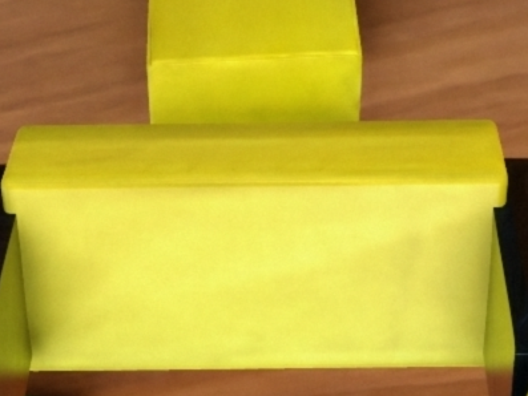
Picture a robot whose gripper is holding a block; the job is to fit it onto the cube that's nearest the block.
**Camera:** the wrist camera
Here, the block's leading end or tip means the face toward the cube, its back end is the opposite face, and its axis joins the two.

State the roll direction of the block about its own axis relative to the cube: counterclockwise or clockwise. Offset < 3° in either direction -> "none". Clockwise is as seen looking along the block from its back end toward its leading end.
none
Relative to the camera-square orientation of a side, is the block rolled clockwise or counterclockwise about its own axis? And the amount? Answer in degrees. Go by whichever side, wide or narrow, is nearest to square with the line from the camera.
3° counterclockwise
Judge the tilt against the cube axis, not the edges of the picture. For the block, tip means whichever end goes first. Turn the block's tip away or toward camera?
toward
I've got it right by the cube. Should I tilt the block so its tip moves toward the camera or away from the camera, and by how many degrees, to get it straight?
Tip toward the camera, 11°
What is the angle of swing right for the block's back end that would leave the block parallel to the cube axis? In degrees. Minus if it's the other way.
3
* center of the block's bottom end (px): (258, 216)
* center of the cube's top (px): (254, 140)
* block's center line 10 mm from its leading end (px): (257, 258)
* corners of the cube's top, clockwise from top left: (139, 60), (362, 49), (359, 212), (156, 222)
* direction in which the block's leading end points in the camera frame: [0.02, -0.54, 0.84]
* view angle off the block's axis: 32°
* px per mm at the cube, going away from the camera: 5.6
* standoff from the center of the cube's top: 15.5 mm
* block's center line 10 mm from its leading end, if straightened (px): (261, 270)
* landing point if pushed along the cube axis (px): (253, 140)
